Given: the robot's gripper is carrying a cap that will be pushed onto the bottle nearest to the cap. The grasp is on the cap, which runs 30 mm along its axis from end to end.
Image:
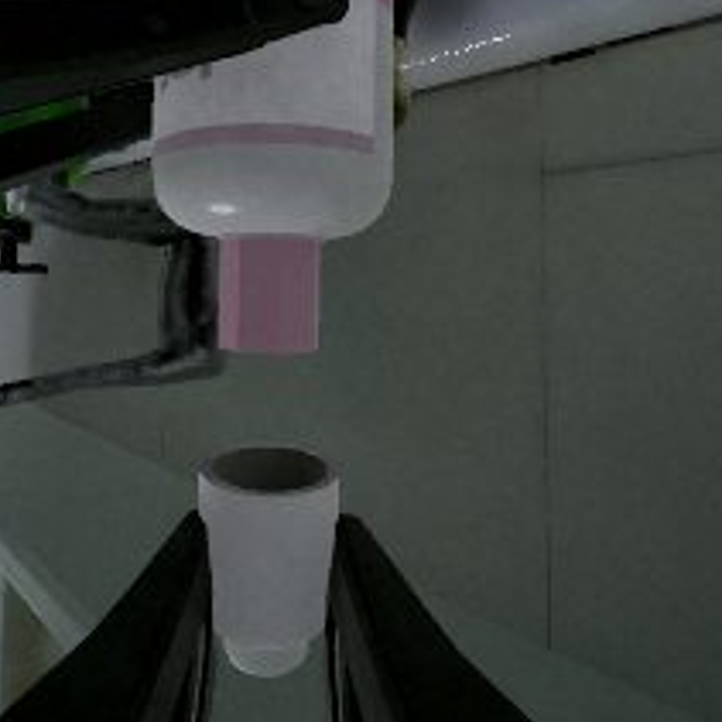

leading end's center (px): (269, 466)
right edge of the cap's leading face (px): (338, 468)
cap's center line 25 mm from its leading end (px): (266, 618)
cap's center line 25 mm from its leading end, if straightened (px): (267, 619)
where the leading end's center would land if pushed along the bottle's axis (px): (271, 350)

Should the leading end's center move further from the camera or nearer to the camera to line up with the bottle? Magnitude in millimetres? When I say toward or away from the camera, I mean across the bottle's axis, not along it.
Hard to tell from this view: probably between 10.0 mm nearer and 9.0 mm further. A closer look or another angle would help.
